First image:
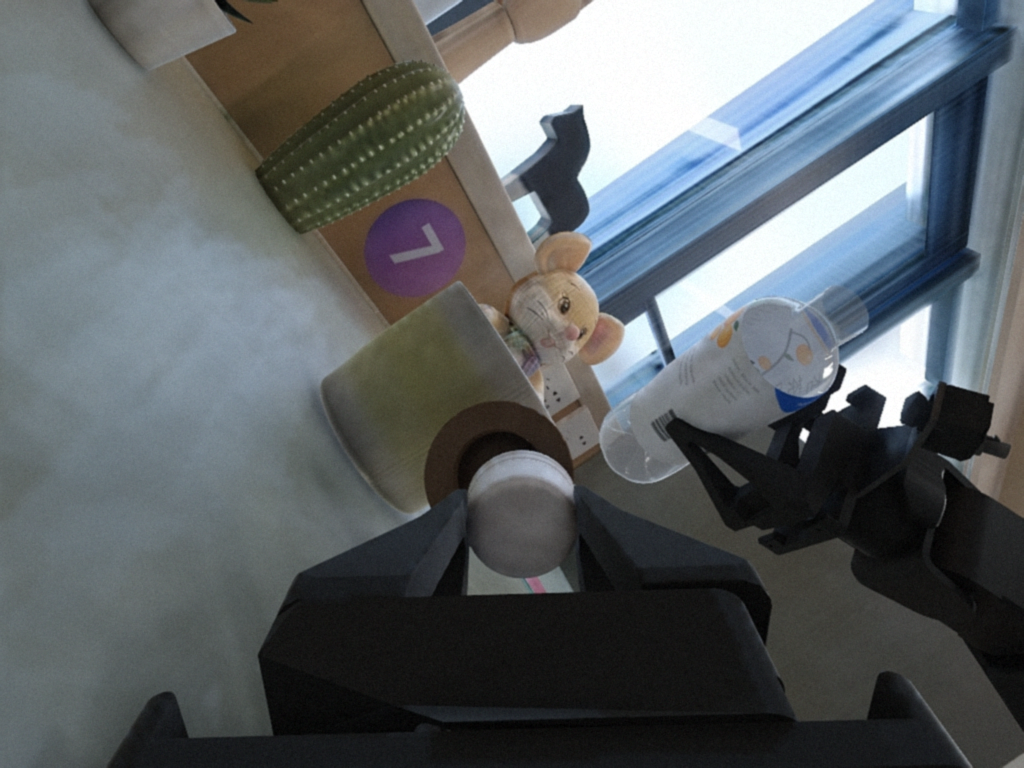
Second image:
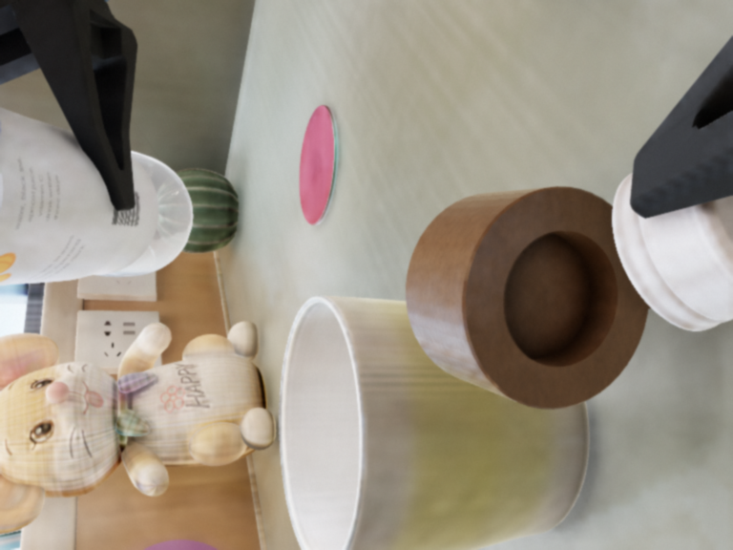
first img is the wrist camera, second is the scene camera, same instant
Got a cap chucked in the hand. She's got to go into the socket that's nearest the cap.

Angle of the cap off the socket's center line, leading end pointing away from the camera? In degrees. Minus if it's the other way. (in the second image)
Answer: -9
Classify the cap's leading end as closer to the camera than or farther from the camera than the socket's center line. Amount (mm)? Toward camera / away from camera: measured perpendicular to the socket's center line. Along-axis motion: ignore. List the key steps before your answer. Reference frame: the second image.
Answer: Leading end at [671, 248], socket at [562, 299]
Gap along the axis ≈ 37.2 mm
Pushed straight in, it lands at [550, 244]
Its miss has a component of 17.5 px closer to the camera
Scale that way ≈ 3.58 px/mm
Offset = 17.5 / 3.58 = 4.9 mm
Answer: 4.9 mm closer
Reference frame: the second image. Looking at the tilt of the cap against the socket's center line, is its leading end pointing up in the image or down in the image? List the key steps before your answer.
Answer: Leading end at [671, 248]
10 mm back along its center line: [720, 228]
If it were straight, that would be at [716, 250]
The difference has a component of 22.3 px up in the image
At about 5.85 px/mm, that's 22.3 / 5.85 = 3.8 mm
Its rear end leans asin(3.8 / 10) = 22° that way, so its leading end points down in the image
Answer: down
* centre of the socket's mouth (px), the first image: [498, 475]
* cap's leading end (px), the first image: [521, 501]
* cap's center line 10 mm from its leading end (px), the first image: [522, 517]
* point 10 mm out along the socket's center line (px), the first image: [495, 474]
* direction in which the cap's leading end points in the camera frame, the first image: [0.00, -0.24, 0.97]
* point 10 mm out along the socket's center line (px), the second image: [590, 303]
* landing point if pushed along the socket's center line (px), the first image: [528, 499]
